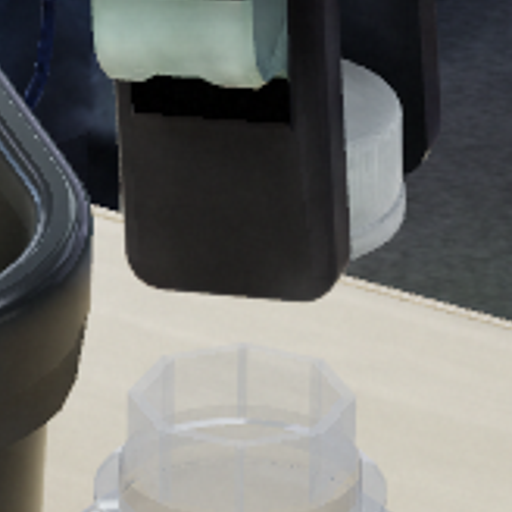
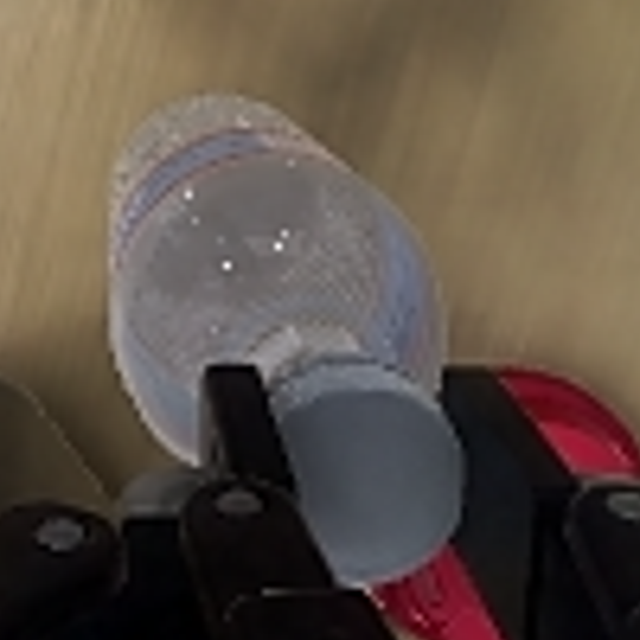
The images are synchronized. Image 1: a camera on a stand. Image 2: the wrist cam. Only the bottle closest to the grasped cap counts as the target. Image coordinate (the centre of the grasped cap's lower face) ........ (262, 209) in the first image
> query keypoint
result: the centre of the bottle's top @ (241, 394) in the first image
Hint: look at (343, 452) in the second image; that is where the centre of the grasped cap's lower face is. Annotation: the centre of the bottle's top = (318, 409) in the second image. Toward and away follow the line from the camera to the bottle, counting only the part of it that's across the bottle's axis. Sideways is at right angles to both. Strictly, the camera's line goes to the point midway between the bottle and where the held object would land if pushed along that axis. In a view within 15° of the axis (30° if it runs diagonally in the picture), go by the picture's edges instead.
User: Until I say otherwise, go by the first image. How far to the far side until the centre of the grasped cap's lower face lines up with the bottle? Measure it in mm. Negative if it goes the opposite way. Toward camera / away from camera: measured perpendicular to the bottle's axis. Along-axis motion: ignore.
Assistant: 0.3
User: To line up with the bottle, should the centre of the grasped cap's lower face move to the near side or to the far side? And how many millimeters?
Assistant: far side, 0.3 mm
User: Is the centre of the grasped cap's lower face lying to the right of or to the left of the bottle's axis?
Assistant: right
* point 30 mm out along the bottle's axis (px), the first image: (246, 130)
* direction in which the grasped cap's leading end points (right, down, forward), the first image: [-0.01, 0.88, 0.47]
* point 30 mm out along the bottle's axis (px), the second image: (357, 491)
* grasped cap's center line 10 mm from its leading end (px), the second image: (358, 481)
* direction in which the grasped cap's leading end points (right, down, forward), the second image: [0.01, -0.15, 0.99]
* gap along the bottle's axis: 21.4 mm
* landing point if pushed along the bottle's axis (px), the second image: (317, 398)
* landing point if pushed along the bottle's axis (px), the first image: (258, 395)
